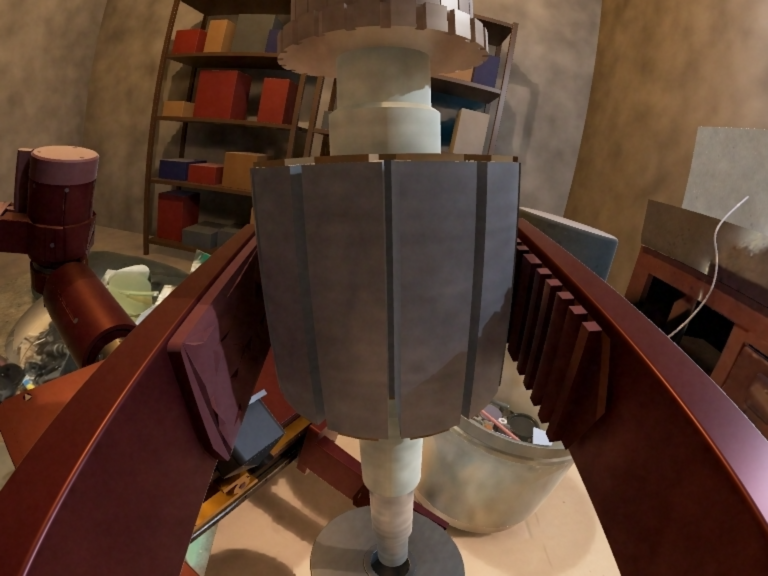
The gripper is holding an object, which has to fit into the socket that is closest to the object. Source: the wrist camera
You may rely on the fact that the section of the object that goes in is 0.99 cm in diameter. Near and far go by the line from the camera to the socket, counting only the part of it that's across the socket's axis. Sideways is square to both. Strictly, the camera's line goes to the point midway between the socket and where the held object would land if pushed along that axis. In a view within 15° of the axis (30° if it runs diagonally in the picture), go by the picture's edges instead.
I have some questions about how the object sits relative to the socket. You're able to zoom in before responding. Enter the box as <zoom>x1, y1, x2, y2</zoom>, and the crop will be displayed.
<zoom>340, 476, 440, 576</zoom>
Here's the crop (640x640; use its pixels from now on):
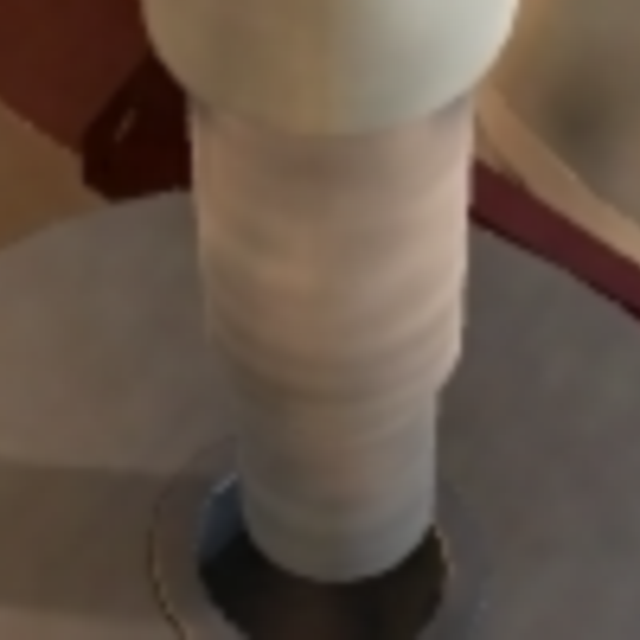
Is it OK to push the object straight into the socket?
No. Swing the object's back end 11 degrees right and 5 degrees to the far side, pivoting on its bottom. Then slide it straight in.
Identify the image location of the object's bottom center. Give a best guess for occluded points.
(337, 511)
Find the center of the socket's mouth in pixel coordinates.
(321, 557)
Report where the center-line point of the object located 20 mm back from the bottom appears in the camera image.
(334, 320)
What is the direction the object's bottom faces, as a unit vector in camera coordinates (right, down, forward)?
[0.02, 0.94, 0.35]
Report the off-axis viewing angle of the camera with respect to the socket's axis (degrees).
30
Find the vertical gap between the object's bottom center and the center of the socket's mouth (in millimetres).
5.7
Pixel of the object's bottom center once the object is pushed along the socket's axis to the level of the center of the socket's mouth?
(316, 557)
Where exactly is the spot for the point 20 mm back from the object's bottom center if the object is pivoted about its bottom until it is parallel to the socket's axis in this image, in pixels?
(423, 322)
